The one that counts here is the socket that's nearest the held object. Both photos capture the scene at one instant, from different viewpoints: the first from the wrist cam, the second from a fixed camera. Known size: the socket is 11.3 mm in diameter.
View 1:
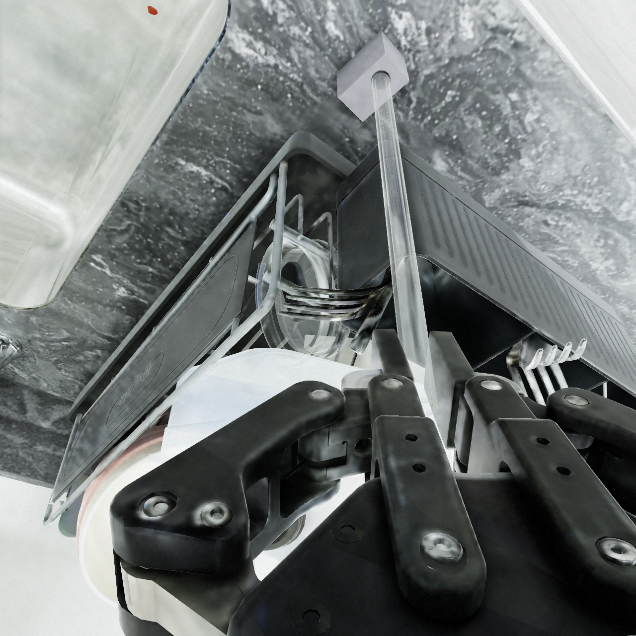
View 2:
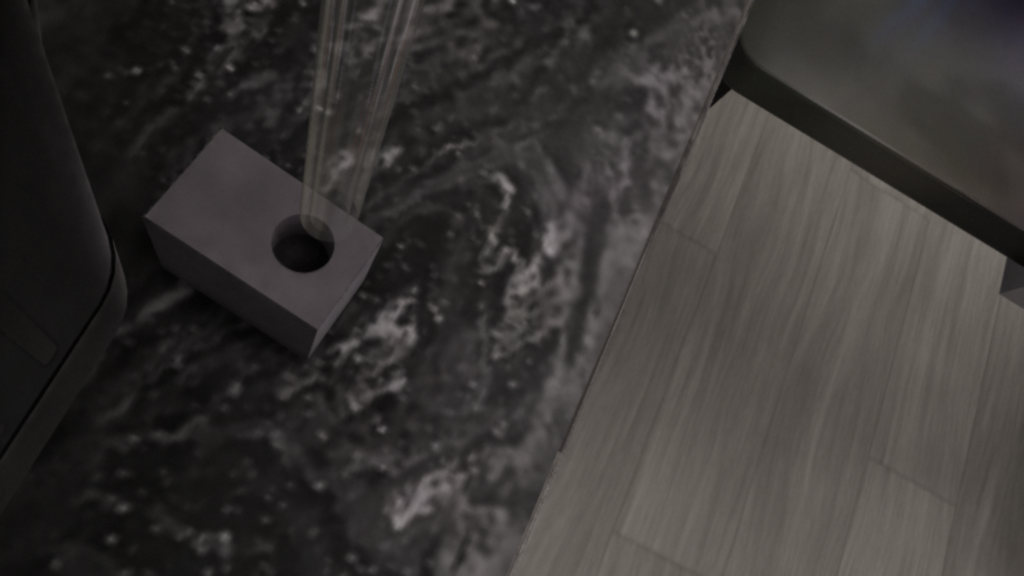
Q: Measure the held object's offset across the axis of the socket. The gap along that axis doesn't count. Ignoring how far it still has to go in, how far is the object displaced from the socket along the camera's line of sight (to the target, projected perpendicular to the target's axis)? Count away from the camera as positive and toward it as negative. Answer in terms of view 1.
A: -4 mm

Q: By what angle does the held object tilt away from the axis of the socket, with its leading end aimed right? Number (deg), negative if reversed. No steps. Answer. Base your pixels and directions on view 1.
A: 0.6

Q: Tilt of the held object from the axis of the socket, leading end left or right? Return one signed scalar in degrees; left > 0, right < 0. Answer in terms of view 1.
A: -0.6

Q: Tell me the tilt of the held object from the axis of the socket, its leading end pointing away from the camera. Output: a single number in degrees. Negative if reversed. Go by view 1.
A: -0.6

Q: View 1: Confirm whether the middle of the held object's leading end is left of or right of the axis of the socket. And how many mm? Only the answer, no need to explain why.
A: 0 mm
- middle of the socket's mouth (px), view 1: (380, 80)
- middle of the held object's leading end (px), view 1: (380, 81)
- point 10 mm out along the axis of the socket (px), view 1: (381, 88)
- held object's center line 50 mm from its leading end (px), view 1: (386, 128)
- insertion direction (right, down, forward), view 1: [0.01, -0.76, 0.65]
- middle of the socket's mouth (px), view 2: (303, 243)
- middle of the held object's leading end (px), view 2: (329, 214)
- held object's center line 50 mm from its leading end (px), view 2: (359, 66)
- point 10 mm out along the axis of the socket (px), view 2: (306, 225)
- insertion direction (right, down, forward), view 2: [-0.30, 0.25, 0.92]
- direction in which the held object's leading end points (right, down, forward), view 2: [-0.29, 0.26, 0.92]
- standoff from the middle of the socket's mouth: 10 mm
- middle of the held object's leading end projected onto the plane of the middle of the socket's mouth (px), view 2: (324, 233)
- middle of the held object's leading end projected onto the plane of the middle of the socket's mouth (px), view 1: (379, 73)
